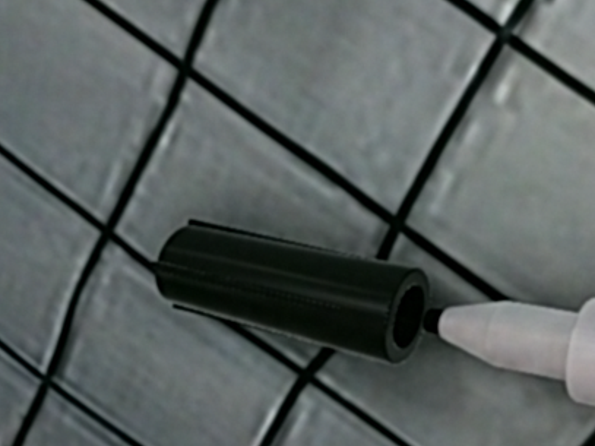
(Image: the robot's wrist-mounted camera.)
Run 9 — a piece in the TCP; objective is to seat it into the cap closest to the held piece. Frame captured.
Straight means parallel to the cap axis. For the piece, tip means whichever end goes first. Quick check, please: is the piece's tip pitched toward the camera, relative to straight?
No
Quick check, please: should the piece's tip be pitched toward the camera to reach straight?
Yes
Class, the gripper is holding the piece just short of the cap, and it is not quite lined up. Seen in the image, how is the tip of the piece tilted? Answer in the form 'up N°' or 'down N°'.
down 2°
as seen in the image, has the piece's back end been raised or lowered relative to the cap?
it's been raised.
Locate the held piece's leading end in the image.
(429, 319)
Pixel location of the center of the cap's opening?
(409, 316)
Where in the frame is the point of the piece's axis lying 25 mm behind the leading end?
(572, 346)
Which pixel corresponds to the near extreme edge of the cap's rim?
(396, 313)
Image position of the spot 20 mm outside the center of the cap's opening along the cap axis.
(526, 344)
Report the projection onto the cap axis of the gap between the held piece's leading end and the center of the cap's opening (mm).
3.6 mm
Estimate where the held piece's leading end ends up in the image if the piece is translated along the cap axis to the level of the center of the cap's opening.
(409, 315)
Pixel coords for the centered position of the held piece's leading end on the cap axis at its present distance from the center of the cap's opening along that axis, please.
(429, 321)
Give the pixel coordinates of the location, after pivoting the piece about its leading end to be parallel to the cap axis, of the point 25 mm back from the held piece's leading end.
(579, 355)
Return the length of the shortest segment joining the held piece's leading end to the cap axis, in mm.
0.3 mm
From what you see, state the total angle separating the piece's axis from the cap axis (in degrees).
10 deg
